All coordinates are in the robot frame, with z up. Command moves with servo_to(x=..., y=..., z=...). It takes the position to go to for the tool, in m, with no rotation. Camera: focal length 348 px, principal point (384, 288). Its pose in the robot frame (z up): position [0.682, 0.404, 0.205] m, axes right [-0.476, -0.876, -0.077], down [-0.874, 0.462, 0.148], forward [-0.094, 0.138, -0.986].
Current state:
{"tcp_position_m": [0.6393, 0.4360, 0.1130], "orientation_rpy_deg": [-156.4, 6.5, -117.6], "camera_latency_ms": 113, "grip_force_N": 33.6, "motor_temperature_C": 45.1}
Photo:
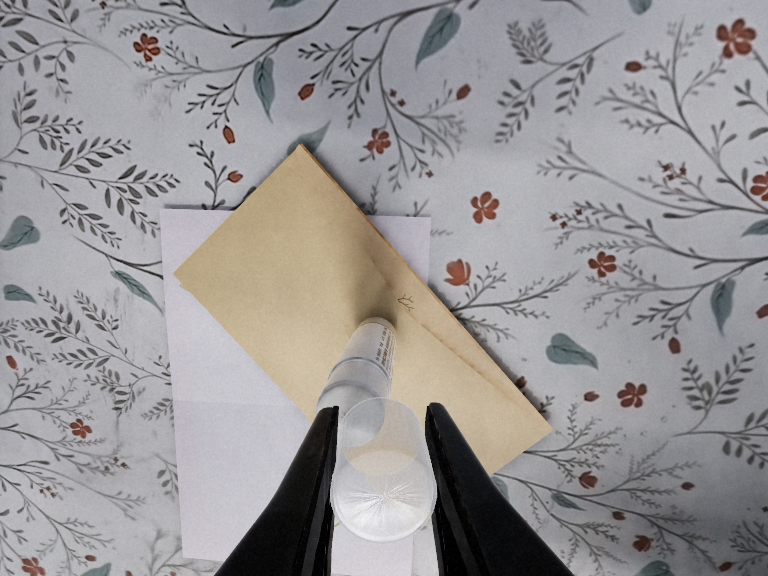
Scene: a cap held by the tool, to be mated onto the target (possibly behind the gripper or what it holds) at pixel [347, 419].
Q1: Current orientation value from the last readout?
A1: [-156.4, 6.5, -117.6]
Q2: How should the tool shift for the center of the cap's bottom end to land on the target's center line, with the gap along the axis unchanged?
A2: servo_to(x=0.6462, y=0.4452, z=0.1130)
